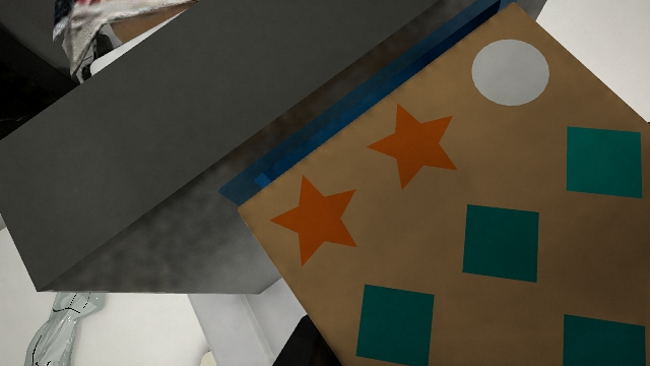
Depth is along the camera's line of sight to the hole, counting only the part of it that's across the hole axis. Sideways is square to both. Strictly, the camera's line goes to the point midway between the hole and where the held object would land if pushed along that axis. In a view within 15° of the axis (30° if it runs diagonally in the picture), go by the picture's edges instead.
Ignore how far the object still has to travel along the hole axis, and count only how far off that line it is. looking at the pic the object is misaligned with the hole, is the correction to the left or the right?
to the right
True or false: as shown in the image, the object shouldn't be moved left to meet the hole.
True
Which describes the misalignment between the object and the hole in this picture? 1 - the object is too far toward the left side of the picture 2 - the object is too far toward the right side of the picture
1
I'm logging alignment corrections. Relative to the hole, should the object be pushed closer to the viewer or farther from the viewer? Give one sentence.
It should be pushed farther from the viewer.
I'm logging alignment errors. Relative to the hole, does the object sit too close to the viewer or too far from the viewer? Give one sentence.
It sits too close to the viewer.
